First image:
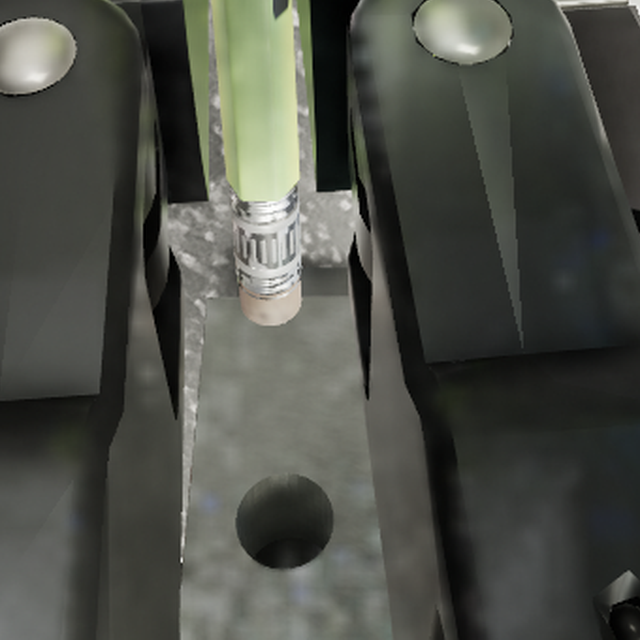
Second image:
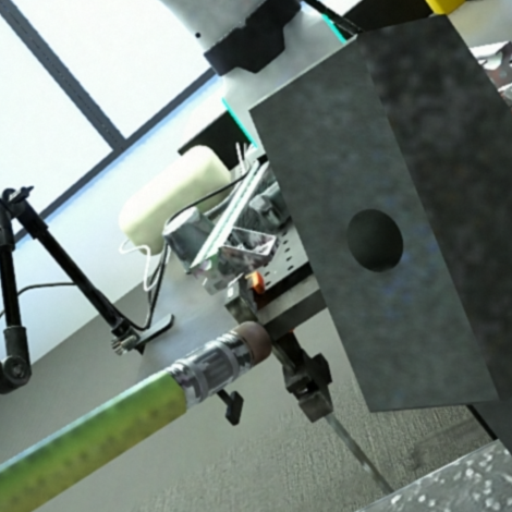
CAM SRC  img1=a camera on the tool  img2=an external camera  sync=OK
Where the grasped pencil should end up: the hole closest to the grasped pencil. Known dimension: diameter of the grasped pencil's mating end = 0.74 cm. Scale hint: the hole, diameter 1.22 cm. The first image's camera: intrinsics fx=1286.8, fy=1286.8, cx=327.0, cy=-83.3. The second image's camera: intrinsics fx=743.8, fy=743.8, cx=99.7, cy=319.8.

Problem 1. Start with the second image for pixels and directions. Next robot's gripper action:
Swing the grasped pencil's back end 4 degrees up in the image, pivoting on its leading end. Move the grasped pencil 6.8 mm up in the image. Then guide it straight in.
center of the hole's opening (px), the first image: [284, 519]
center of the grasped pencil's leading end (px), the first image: [271, 303]
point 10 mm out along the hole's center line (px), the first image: [281, 477]
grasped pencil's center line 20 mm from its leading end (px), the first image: [262, 173]
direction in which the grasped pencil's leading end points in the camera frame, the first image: [0.02, 0.84, 0.54]
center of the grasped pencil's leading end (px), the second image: [257, 339]
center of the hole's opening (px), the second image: [374, 241]
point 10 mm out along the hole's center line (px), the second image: [338, 256]
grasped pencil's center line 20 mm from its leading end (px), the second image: [167, 394]
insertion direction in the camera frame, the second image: [0.81, -0.33, 0.48]
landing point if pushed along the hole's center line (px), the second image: [388, 274]
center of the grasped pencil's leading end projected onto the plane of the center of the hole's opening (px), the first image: [284, 468]
